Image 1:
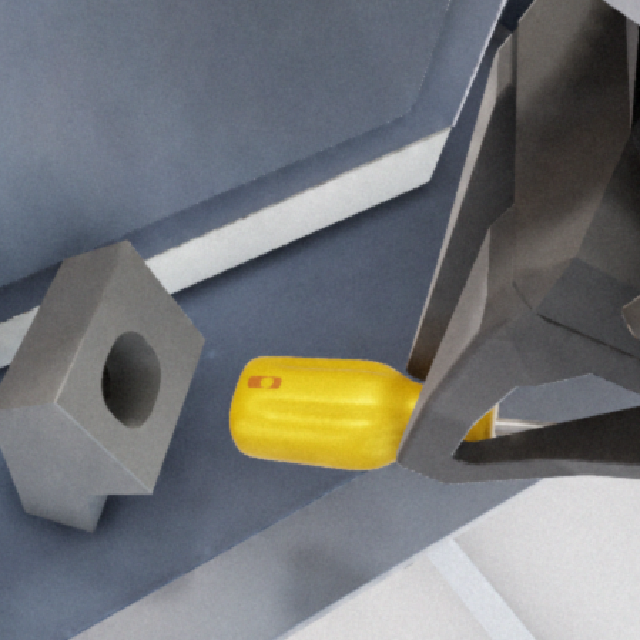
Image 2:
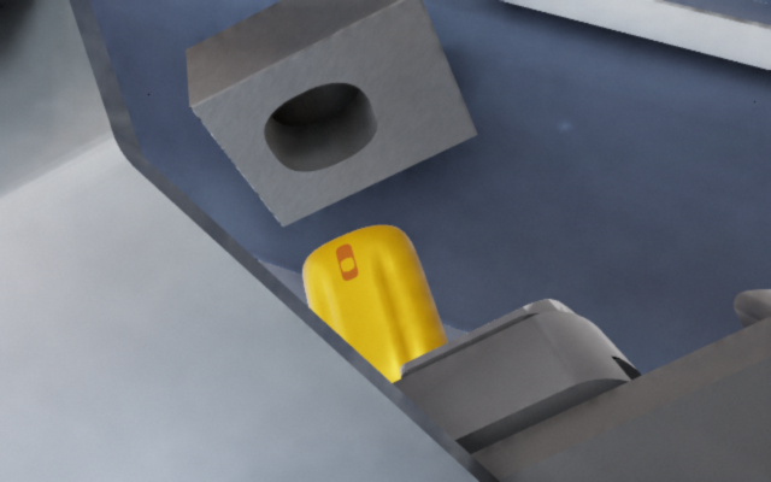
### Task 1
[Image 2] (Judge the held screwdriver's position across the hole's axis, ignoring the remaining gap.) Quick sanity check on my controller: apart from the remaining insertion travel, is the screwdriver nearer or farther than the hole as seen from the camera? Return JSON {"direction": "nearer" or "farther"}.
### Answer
{"direction": "farther"}

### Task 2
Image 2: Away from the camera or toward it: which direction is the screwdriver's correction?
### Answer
Toward the camera.

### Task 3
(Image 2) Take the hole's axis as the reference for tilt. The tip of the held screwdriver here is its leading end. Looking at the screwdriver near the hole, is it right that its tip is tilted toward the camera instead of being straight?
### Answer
Yes

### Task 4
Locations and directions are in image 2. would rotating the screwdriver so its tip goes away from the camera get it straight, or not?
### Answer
yes
